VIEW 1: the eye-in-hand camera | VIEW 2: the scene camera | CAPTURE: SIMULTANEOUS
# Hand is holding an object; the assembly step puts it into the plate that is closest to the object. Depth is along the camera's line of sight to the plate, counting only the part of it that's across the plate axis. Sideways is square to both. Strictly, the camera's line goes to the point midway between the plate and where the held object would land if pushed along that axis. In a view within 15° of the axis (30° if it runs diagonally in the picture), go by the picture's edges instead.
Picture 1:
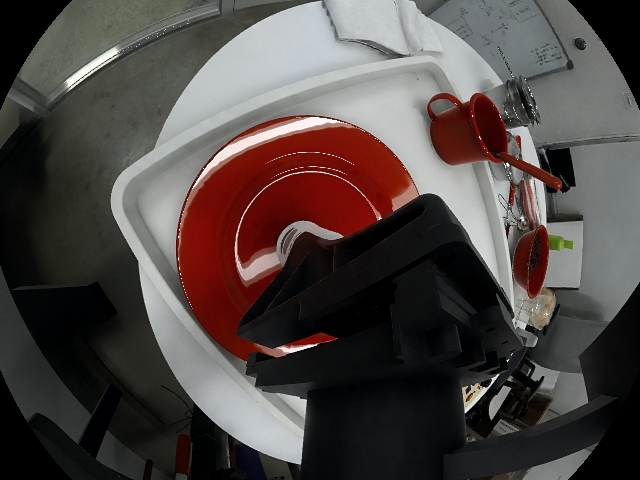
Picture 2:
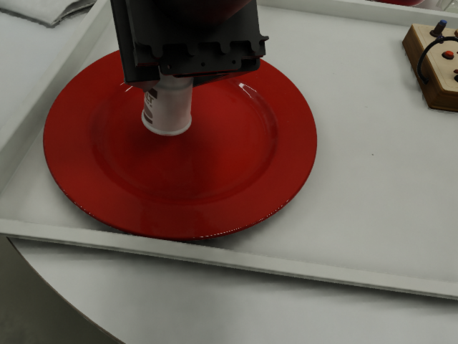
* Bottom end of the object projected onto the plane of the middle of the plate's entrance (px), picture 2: (167, 125)
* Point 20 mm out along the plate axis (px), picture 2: (188, 105)
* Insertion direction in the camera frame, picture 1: [-0.33, -0.08, 0.94]
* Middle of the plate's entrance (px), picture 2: (189, 121)
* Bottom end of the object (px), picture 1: (302, 247)
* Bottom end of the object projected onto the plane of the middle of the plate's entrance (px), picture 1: (299, 246)
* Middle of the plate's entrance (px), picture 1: (318, 258)
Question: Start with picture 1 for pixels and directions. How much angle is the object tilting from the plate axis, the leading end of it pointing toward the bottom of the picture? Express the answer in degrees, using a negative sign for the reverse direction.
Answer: -1
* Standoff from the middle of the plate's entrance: 8.8 mm
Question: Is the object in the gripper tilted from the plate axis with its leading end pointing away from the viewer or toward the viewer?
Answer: Toward
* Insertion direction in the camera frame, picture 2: [-0.09, 0.60, 0.80]
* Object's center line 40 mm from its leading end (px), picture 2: (169, 82)
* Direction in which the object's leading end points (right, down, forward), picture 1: [-0.42, -0.15, 0.89]
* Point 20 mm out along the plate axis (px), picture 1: (326, 262)
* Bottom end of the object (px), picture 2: (166, 118)
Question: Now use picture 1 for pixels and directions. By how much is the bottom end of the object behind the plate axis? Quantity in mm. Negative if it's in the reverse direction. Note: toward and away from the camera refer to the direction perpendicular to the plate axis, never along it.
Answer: -21.1
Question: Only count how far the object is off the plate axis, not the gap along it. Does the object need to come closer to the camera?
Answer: No.
